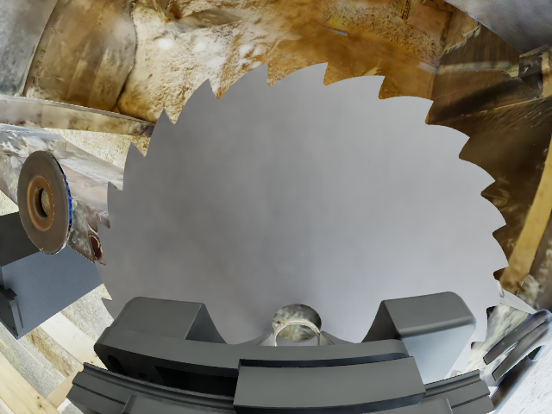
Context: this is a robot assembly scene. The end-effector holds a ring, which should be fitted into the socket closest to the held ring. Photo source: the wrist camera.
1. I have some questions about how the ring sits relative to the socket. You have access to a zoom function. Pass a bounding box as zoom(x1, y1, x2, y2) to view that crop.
zoom(240, 280, 350, 390)
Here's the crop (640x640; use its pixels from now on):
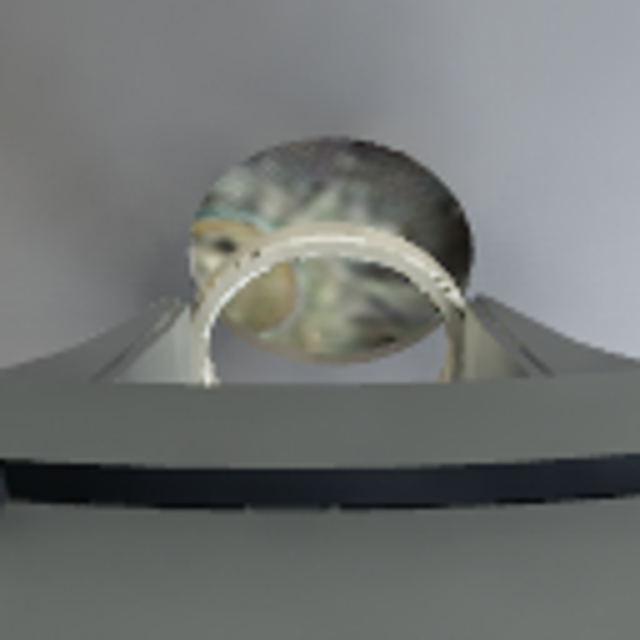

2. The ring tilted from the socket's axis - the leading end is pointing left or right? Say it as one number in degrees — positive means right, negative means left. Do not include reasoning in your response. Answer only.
-2

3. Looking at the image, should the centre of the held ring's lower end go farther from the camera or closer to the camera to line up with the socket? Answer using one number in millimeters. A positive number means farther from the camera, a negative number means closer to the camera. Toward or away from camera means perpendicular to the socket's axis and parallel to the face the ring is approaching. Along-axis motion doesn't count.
-8.0

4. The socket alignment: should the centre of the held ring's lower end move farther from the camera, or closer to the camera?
Closer

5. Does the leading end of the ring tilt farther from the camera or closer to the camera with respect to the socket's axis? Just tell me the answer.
Farther

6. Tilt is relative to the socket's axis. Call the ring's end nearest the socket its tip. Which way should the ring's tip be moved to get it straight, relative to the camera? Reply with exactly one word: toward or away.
toward

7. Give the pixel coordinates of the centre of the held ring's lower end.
(327, 343)

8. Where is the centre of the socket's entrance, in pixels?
(331, 257)

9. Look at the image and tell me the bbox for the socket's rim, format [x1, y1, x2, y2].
[189, 138, 472, 365]

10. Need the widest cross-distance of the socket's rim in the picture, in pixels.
284 px

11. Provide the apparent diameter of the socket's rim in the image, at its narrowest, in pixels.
226 px

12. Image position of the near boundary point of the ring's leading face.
(334, 221)

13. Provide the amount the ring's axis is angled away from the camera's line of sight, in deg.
33 degrees

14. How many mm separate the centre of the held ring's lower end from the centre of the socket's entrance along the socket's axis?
4.9 mm

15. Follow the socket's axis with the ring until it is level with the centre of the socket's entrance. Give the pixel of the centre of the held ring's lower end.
(329, 315)

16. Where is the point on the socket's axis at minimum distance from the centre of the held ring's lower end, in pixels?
(329, 284)
